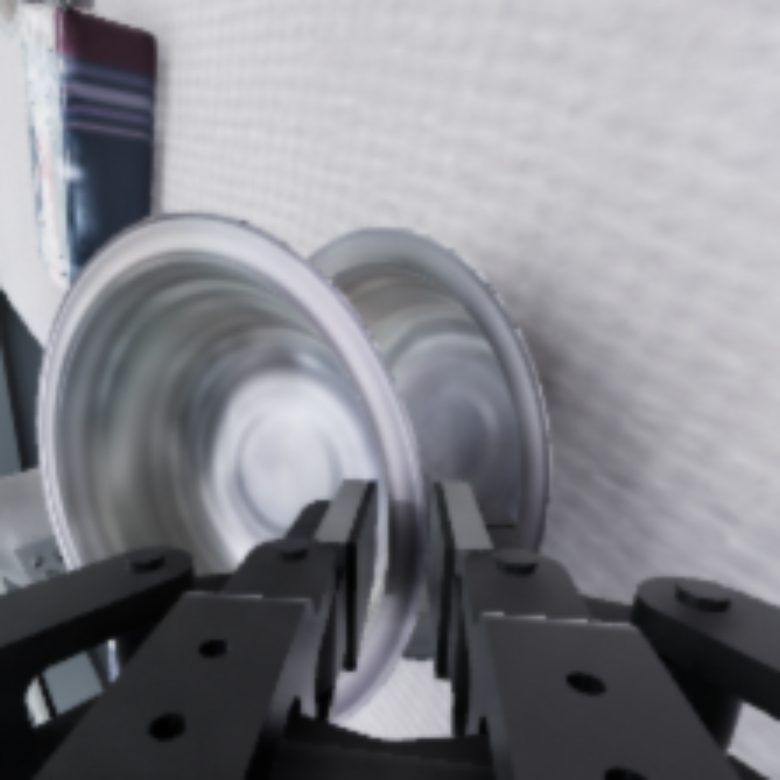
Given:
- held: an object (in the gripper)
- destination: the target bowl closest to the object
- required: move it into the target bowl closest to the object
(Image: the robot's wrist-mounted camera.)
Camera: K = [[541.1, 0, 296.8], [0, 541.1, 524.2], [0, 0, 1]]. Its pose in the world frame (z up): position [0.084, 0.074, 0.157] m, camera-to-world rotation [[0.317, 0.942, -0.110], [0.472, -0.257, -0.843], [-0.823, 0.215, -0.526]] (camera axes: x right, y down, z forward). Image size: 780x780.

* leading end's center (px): (287, 475)
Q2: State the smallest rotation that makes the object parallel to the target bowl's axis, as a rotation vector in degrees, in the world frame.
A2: [18, -7, 0]
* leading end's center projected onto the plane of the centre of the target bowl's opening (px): (335, 465)
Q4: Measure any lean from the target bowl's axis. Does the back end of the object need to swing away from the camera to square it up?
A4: Yes
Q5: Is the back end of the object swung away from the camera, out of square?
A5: No
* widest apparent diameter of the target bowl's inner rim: 384 px
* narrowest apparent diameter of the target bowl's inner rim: 254 px
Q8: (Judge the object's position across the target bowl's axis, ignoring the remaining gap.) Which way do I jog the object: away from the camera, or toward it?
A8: toward
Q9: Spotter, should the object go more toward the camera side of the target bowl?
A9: Yes
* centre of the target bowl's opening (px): (357, 460)
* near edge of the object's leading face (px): (383, 453)
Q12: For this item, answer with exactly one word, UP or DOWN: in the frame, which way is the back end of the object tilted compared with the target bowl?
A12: DOWN
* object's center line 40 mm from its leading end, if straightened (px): (169, 498)
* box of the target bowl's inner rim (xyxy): [262, 257, 520, 637]
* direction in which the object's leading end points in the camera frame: [0.59, -0.24, 0.77]
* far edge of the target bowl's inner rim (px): (267, 478)
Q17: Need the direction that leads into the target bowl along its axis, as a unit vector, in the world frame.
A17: [0.00, 0.00, -1.00]
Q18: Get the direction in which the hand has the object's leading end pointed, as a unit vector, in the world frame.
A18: [-0.13, -0.31, -0.94]
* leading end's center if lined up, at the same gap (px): (307, 470)
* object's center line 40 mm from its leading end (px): (196, 501)
